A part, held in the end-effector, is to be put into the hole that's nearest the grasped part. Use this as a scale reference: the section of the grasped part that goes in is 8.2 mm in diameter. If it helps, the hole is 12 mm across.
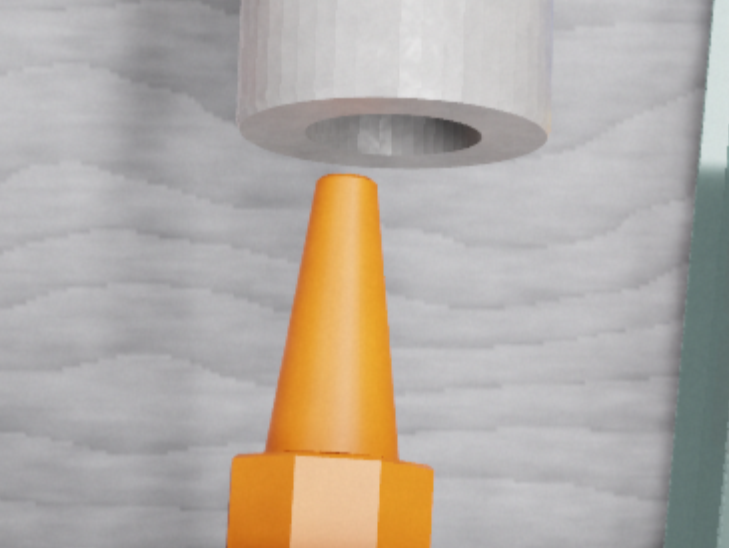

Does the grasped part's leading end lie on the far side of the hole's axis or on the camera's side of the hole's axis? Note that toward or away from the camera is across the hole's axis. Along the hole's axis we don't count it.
camera's side
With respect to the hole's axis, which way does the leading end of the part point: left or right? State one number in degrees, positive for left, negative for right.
-1.2
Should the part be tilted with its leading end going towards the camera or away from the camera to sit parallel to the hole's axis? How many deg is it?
towards, 0.7°
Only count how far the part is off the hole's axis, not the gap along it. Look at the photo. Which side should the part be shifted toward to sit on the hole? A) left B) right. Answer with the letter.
B
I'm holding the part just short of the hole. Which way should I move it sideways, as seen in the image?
Right.
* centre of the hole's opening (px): (393, 135)
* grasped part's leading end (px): (346, 179)
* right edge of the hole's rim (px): (482, 138)
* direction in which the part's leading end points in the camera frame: [0.05, -0.99, 0.13]
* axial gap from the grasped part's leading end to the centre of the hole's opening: 3.4 mm
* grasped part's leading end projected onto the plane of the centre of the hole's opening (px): (348, 128)
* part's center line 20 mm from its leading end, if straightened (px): (336, 479)
